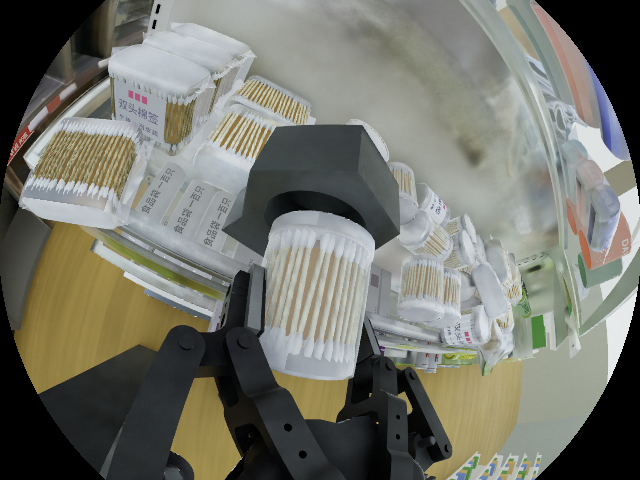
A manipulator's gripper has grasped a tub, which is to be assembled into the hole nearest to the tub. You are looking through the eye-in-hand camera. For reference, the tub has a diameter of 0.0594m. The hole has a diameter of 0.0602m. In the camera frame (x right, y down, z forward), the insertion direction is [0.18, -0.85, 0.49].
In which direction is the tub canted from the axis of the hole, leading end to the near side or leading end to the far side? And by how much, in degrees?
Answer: near side, 5 degrees

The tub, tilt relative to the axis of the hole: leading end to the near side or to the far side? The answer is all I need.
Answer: near side

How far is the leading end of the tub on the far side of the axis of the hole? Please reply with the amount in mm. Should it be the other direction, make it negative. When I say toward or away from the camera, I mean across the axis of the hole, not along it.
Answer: 2.6

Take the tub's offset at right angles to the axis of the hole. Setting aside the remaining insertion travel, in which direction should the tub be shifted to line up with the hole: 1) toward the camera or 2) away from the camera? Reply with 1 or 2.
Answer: 1

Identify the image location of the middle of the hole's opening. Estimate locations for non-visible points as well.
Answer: (313, 227)

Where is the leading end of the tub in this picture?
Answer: (322, 239)

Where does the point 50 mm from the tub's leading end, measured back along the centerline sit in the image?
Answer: (303, 326)

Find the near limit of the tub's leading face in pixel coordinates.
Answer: (330, 211)

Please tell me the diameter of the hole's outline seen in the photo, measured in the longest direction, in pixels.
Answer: 105 px

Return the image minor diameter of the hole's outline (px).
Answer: 58 px

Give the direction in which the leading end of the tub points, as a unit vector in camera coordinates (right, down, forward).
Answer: [0.19, -0.88, 0.42]

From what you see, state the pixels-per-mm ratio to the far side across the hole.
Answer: 0.9

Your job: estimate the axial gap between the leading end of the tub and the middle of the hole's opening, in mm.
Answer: 5.1 mm

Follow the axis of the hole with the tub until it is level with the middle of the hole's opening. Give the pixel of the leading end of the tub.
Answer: (324, 231)

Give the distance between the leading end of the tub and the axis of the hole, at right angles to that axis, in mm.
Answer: 7.0 mm
